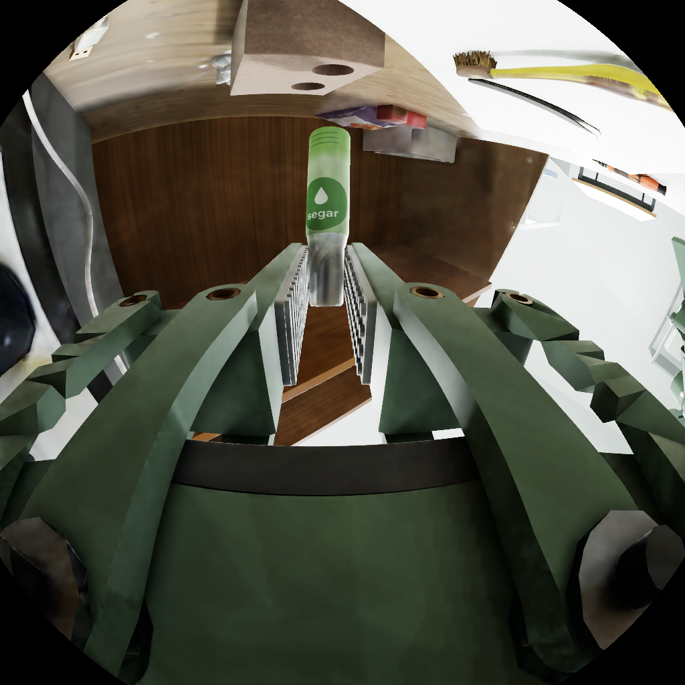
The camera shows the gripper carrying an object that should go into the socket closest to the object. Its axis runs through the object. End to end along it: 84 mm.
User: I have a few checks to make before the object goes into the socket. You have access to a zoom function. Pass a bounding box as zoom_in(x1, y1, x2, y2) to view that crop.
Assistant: zoom_in(150, 50, 440, 340)
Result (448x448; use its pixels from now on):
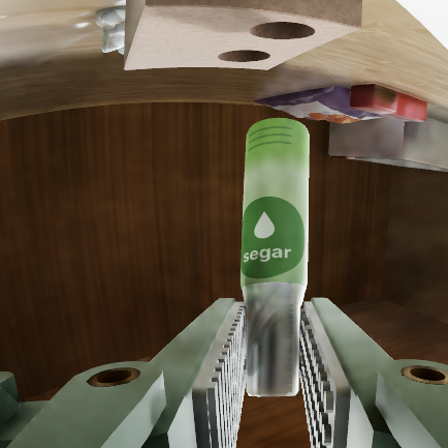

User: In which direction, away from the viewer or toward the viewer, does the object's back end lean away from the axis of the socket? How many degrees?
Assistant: toward, 26.5°

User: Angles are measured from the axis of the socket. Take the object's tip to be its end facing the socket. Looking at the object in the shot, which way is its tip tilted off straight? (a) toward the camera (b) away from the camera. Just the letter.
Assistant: b

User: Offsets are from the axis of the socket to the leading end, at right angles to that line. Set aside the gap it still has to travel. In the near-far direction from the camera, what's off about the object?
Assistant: It's too near the camera.

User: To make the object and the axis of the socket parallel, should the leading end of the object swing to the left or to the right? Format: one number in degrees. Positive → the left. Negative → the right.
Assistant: -0.6

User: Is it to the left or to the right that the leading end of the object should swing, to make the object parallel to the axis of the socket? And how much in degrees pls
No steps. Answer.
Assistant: right, 0.6°

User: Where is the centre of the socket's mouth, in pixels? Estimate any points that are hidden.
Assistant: x=282, y=31

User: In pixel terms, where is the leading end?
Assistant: x=277, y=131

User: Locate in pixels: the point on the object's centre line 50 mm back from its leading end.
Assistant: x=276, y=279

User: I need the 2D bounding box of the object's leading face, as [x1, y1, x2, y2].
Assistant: [247, 115, 308, 145]

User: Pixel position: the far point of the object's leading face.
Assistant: x=277, y=145

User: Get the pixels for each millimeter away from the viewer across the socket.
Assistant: 0.8

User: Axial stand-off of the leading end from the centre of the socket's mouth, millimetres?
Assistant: 38.3 mm

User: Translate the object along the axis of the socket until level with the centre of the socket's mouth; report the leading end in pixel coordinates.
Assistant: x=281, y=23
